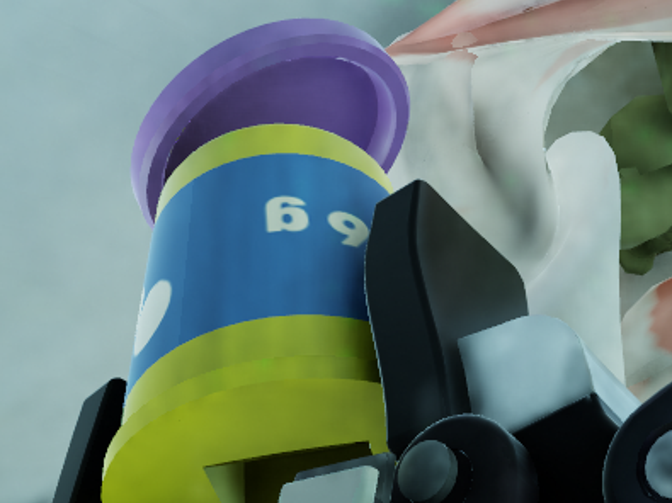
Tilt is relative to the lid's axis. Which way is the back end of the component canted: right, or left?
It's canted left.
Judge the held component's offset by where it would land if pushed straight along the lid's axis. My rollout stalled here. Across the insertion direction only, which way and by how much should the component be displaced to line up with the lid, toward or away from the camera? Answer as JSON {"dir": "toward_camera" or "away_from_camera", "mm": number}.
{"dir": "away_from_camera", "mm": 5}
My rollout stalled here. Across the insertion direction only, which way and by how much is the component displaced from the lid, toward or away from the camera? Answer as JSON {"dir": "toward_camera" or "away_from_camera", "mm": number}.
{"dir": "toward_camera", "mm": 5}
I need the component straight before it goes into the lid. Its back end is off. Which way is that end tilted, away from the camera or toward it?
Toward the camera.
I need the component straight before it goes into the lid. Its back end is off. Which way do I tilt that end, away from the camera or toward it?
Away from the camera.
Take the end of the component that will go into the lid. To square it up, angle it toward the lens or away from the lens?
Toward the lens
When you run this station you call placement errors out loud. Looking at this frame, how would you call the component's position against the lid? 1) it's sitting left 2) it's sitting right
1
